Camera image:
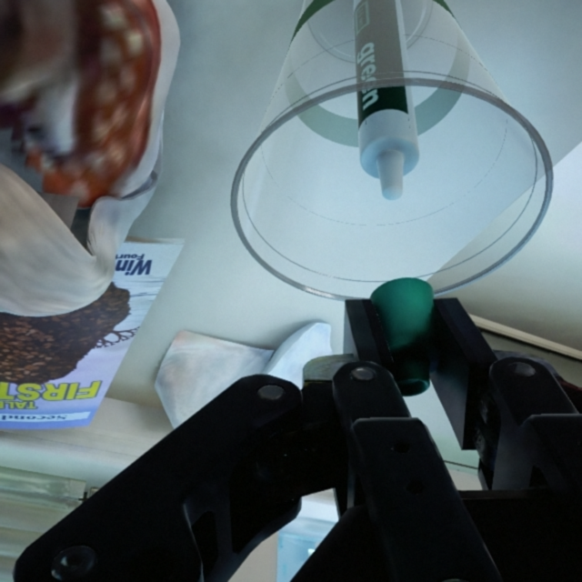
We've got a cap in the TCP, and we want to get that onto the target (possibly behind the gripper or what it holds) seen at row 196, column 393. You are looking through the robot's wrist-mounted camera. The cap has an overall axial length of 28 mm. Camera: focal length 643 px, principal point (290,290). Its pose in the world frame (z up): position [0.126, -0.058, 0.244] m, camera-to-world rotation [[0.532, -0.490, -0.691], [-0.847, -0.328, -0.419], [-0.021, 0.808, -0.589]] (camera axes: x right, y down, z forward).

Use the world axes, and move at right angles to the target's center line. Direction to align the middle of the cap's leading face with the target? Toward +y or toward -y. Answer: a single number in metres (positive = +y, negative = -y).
0.0044

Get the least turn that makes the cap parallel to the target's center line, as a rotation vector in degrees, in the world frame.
[0, 1, 0]

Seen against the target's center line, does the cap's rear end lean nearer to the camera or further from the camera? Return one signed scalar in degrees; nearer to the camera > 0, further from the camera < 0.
-1

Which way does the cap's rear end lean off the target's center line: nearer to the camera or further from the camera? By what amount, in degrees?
further, 1°

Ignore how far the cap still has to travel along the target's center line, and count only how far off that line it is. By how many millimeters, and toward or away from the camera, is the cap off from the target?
7.1 mm away from the camera.

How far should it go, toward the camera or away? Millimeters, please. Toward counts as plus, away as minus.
+7.1 mm

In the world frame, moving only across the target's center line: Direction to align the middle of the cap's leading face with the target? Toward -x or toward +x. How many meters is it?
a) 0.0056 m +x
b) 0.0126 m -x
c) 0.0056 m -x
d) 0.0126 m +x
a

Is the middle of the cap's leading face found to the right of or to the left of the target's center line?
left

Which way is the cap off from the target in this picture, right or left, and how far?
Left, 0.6 mm

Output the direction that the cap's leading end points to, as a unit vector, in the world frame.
[0.01, 0.01, -1.00]

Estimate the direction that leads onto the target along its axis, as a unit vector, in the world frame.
[0.00, 0.00, -1.00]
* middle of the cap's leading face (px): (400,295)
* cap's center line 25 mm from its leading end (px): (408,378)
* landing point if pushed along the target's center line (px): (392,213)
